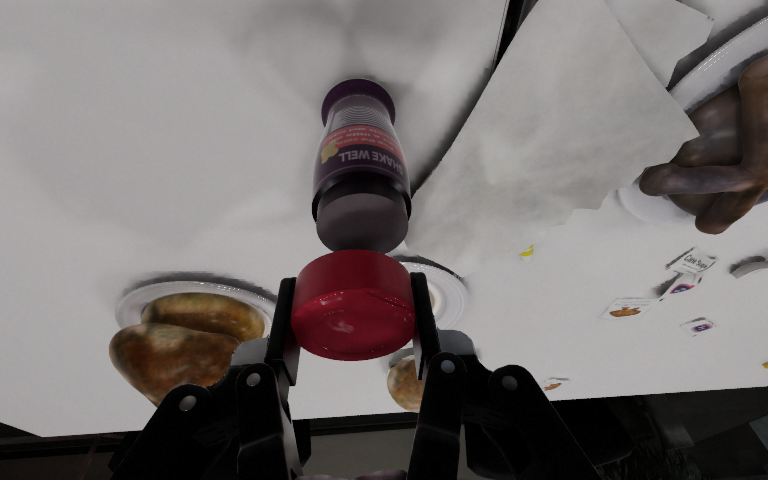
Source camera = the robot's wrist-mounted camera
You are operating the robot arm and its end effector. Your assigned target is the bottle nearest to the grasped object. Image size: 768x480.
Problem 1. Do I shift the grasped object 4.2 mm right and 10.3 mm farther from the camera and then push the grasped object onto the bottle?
Not yet. That move goes the wrong way. Swing the grasped object's rear end 3° farther from the camera, pivoting on its leading end. Shift the grasped object 4.2 mm right and 10.3 mm closer to the camera. Then slide it straight on.
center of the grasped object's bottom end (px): (354, 289)
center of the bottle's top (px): (362, 229)
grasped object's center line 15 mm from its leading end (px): (354, 319)
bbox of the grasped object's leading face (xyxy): [295, 248, 412, 321]
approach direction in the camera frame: [-0.07, -0.73, 0.68]
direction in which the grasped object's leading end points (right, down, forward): [-0.07, -0.69, 0.72]
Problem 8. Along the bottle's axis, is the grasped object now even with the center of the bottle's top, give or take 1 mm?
no
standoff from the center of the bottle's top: 26.0 mm
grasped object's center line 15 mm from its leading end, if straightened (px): (355, 320)
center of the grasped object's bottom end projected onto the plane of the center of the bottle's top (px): (354, 244)
